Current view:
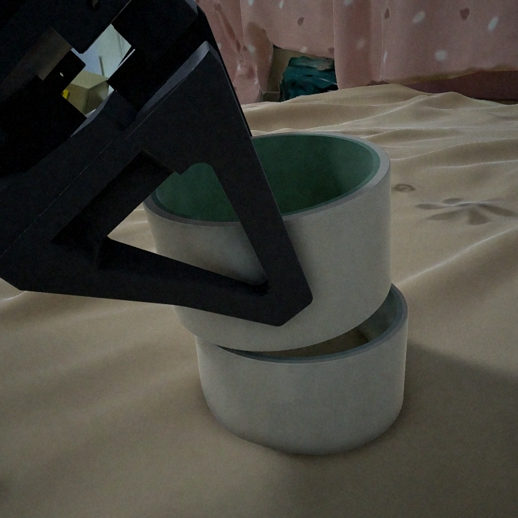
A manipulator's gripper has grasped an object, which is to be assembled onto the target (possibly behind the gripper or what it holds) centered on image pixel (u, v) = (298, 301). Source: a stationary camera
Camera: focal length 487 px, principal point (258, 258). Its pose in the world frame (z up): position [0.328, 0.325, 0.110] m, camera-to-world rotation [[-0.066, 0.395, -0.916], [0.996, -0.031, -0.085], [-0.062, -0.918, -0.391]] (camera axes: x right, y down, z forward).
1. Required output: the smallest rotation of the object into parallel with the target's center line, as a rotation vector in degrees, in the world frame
[-4, -8, 0]
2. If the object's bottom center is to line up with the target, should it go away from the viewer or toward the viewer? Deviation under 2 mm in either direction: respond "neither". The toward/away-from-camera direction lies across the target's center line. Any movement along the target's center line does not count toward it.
toward
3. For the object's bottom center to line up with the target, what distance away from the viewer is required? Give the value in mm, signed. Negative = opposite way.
-4.0
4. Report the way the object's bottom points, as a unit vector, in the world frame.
[-0.13, 0.07, -0.99]
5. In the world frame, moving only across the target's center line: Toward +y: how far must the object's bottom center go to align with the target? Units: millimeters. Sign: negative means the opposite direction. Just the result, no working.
7.2
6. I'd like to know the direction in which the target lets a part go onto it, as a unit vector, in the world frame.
[0.00, 0.00, -1.00]
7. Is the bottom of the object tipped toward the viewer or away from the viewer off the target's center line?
away
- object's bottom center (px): (279, 278)
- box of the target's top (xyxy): [192, 259, 408, 363]
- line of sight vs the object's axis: 57 degrees
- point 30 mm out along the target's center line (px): (295, 230)
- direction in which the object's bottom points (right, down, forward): [0.14, 0.85, 0.50]
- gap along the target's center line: 8.6 mm
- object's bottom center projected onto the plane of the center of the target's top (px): (280, 297)
